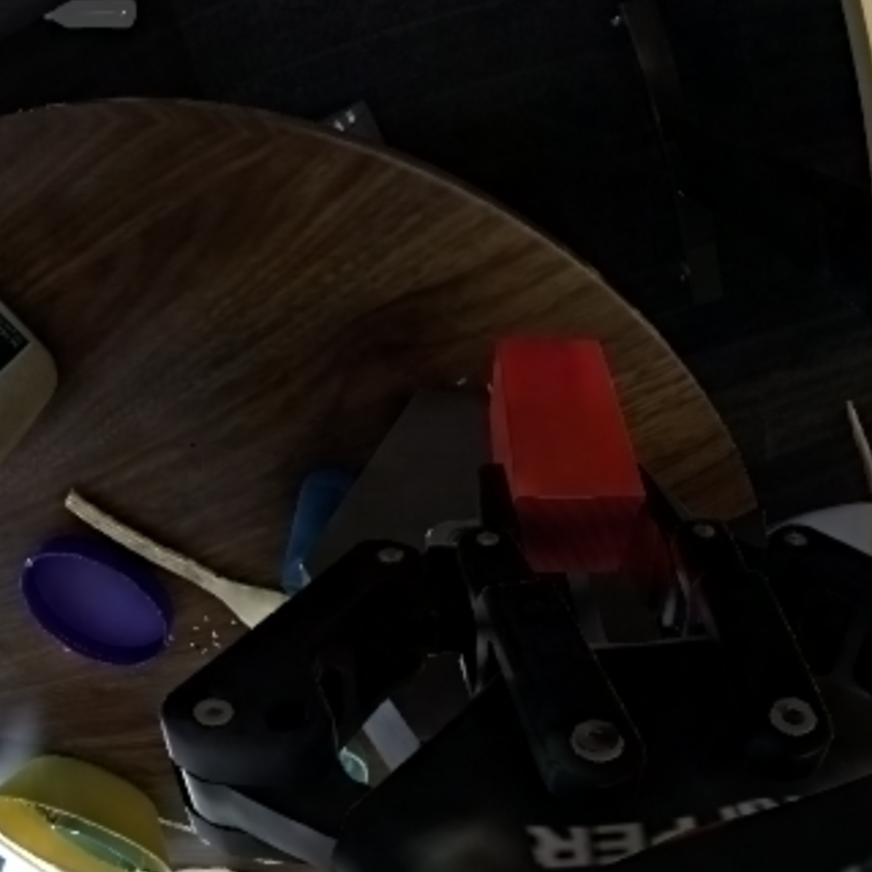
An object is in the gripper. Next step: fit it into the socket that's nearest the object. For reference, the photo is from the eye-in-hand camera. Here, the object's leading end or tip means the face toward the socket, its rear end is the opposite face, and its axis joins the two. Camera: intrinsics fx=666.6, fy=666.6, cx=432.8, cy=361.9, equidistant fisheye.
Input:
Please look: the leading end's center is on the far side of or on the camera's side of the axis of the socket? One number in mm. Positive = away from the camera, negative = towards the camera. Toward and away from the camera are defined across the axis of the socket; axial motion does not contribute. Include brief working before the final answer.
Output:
Leading end at x=547, y=485, socket at x=533, y=568
Gap along the axis ≈ 26.6 mm
Pushed straight in, it lands at x=534, y=555
Its miss has a component of 12.2 px away from the camera
Scale that way ≈ 2.23 px/mm
Offset = 12.2 / 2.23 = 5.5 mm
So: 5.5

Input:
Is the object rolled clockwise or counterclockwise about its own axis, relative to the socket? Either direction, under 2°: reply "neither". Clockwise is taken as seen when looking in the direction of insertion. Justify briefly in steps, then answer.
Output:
Across its leading end, its midline runs from x=495, y=484 to x=599, y=484
Matched to the socket, that would run from x=495, y=485 to x=598, y=483
So it's rolled about 1° clockwise
So: neither

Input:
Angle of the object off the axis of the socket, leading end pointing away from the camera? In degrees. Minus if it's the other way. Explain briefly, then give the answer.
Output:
If it were straight, the object would be seen about 55° from end-on
It's seen about 43° from end-on
Its rear end leans 55 - 43 = 12° towards the camera, so its leading end points away from the camera
So: 12

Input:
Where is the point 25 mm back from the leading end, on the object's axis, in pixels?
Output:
x=561, y=418

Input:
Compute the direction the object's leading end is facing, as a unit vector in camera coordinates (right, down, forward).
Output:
[-0.02, 0.79, 0.61]

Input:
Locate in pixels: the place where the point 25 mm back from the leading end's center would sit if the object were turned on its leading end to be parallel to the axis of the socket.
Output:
x=561, y=406
